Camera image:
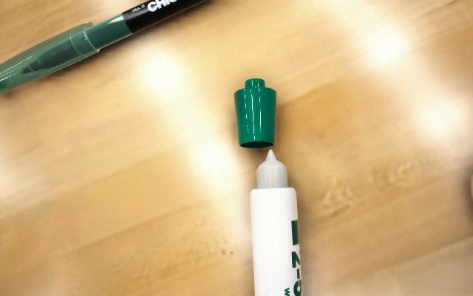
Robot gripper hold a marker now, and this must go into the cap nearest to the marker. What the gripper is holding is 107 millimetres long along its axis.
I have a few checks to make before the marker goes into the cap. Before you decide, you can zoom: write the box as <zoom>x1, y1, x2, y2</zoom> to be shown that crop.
<zoom>170, 90, 360, 280</zoom>
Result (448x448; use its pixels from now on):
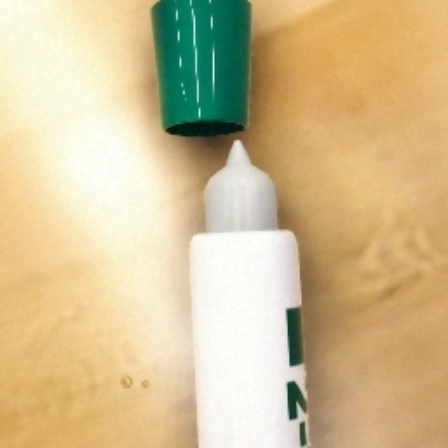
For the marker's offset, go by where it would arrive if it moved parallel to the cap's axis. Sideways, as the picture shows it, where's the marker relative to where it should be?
Too far right
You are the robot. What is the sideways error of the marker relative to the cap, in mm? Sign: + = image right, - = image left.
+5.4 mm
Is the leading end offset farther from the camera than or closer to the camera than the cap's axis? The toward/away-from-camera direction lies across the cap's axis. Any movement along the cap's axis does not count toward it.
Closer
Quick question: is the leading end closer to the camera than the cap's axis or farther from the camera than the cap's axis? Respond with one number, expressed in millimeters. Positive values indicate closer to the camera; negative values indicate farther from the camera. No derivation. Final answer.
5.9
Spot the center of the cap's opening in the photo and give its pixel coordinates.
[205, 129]
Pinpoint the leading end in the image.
[237, 140]
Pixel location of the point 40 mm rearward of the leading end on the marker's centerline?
[251, 390]
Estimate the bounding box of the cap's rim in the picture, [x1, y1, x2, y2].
[166, 120, 244, 136]
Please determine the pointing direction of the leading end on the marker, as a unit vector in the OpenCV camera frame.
[-0.04, -0.99, 0.13]
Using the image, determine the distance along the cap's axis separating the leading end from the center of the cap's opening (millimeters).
3.4 mm
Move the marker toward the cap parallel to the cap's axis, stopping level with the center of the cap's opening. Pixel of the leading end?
[236, 120]
